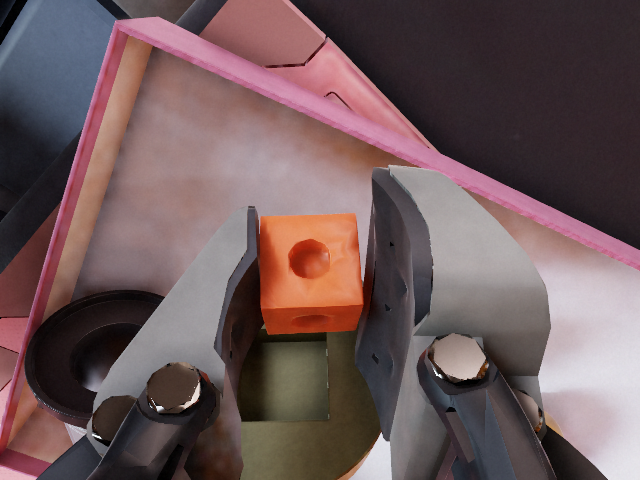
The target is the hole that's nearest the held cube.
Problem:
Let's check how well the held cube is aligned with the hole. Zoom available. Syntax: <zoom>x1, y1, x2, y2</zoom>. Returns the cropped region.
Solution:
<zoom>160, 130, 510, 480</zoom>
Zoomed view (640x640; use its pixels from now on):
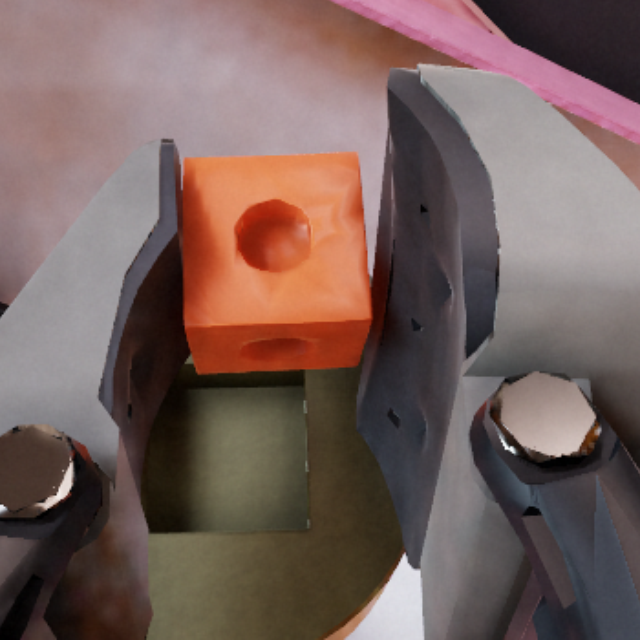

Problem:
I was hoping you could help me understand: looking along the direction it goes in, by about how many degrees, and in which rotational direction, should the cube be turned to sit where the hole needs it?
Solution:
1.5° clockwise

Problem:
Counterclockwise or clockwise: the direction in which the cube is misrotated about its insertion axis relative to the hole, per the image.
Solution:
counterclockwise

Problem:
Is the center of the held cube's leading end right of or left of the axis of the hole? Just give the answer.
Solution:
right

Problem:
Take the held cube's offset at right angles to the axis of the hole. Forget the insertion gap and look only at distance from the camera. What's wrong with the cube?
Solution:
Too far from the camera.

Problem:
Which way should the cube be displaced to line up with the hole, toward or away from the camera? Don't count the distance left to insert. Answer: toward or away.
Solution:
toward
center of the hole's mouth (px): (222, 444)
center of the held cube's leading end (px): (274, 294)
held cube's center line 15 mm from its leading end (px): (274, 251)
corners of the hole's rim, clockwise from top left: (141, 364), (304, 360), (309, 529), (133, 534)
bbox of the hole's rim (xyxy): [133, 360, 309, 534]
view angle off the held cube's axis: 18.5°
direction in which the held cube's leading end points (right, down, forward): [-0.02, 0.40, 0.92]
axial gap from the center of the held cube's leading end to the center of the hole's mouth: 21.6 mm
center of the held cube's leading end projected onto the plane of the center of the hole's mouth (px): (277, 352)
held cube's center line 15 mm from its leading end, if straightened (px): (271, 242)
